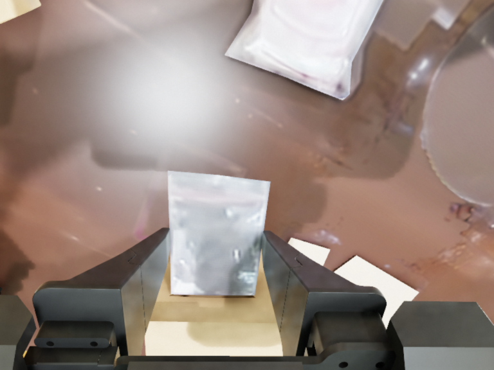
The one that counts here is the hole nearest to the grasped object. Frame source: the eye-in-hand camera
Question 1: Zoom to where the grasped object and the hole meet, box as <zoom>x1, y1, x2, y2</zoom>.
<zoom>110, 100, 340, 330</zoom>
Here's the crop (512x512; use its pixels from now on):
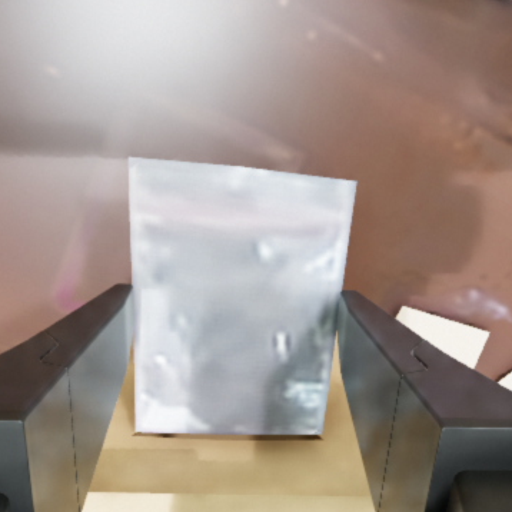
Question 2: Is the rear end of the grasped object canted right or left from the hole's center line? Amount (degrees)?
1° left
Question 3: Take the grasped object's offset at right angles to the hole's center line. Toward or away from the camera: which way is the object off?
Toward the camera
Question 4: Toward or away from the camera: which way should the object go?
Away from the camera
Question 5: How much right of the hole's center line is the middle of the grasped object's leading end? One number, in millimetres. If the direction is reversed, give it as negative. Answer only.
0.3
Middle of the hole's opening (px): (228, 435)
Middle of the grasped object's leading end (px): (229, 433)
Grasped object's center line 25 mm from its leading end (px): (231, 357)
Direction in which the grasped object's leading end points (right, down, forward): [-0.06, 0.87, 0.49]
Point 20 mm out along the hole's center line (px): (231, 376)
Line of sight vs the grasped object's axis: 45°
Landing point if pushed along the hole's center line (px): (229, 443)
